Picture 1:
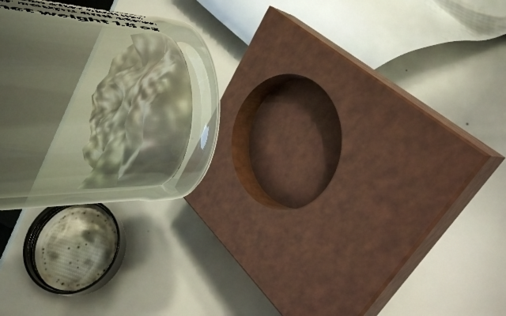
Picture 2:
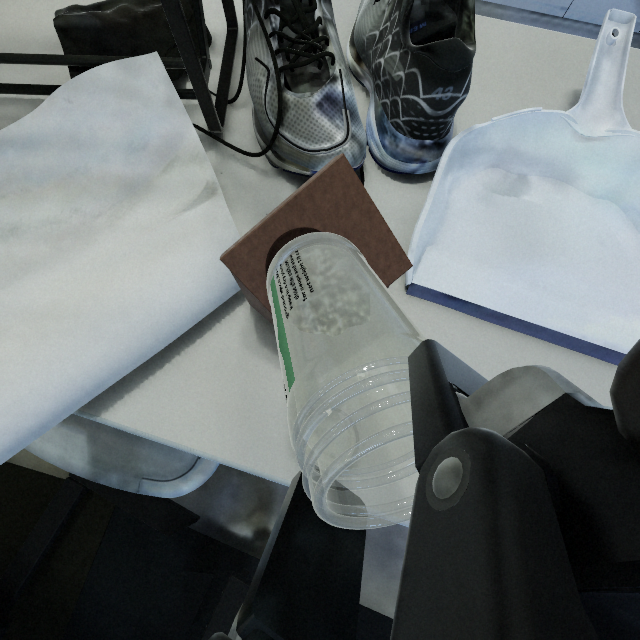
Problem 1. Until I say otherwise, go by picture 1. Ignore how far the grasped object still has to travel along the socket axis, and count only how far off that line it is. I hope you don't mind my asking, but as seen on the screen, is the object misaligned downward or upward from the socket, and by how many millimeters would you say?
Upward, 5.9 mm

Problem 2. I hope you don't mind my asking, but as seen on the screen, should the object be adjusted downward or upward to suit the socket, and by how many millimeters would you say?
Downward, 5.9 mm

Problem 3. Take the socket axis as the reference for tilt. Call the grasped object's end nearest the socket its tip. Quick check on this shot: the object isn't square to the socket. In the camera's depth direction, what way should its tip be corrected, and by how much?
Away from the camera, 13°

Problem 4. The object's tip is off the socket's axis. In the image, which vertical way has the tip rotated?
Up

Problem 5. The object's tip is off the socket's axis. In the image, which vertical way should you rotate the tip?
Down

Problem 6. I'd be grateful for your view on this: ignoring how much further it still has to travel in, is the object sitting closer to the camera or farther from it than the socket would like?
closer
